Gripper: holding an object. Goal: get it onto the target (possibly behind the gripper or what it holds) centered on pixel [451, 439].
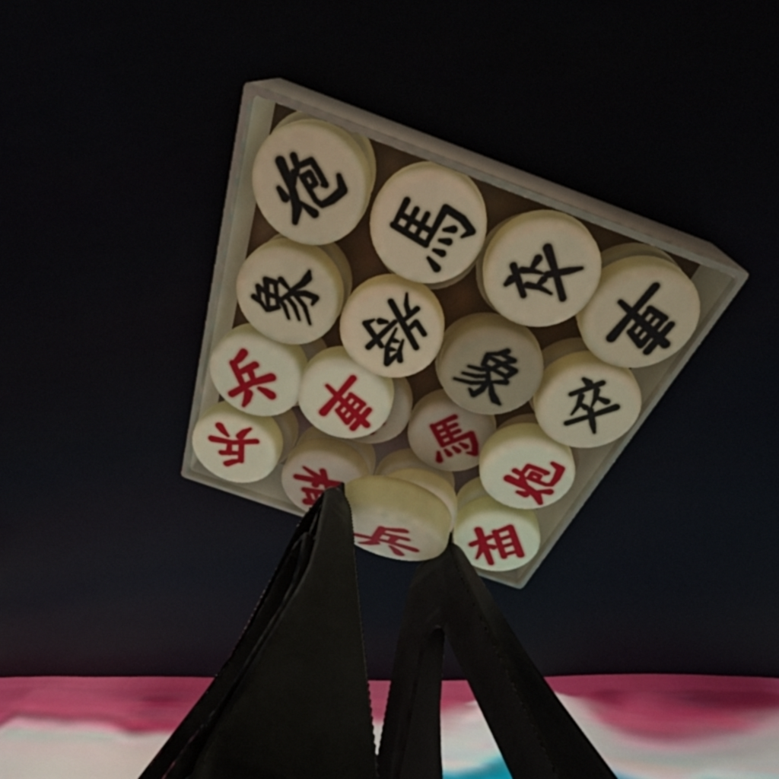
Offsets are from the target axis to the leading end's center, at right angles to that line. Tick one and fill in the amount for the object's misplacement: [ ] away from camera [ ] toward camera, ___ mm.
Toward camera, 8.2 mm

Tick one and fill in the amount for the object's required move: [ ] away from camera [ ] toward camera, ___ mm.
Away from camera, 8.2 mm

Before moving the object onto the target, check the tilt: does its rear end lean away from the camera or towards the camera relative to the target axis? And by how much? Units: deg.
away, 21.2°

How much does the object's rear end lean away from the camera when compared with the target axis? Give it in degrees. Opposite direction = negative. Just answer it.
21.2

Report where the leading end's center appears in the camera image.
(397, 501)

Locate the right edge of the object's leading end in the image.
(452, 514)

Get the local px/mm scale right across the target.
3.4

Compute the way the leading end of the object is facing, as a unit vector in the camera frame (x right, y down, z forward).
[0.25, -0.77, 0.59]

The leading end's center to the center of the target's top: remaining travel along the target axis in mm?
38.1 mm

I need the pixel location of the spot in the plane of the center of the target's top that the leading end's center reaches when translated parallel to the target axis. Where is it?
(411, 412)

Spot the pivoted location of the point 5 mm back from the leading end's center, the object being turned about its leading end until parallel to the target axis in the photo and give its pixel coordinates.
(394, 517)
